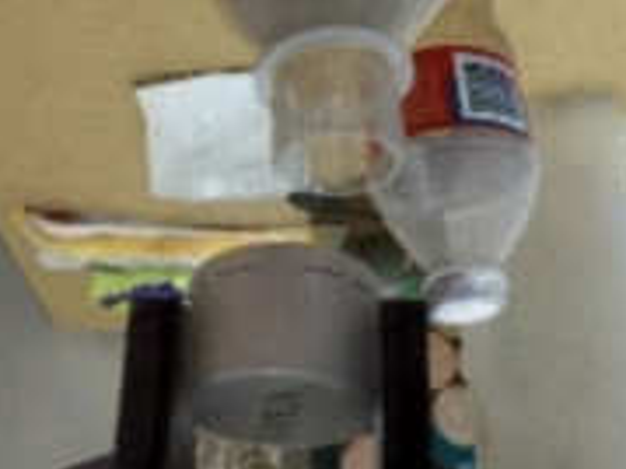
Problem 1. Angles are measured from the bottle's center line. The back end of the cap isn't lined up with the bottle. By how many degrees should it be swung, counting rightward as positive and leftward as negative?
+4°
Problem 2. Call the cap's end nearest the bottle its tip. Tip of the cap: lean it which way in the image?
Left
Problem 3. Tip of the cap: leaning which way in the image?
Right
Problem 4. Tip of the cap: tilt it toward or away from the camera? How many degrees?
Toward, 10°
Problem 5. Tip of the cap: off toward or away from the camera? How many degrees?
Away, 10°
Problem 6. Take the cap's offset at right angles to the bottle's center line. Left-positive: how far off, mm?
10 mm
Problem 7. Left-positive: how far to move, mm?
-10 mm
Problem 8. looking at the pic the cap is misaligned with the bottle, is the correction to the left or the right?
to the right
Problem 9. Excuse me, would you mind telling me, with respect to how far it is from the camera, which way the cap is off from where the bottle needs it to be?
Too near the camera
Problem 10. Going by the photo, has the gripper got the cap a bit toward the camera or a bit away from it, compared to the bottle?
A bit toward the camera, 12 mm.
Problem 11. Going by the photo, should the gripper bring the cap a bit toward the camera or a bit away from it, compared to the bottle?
A bit away from the camera, 12 mm.
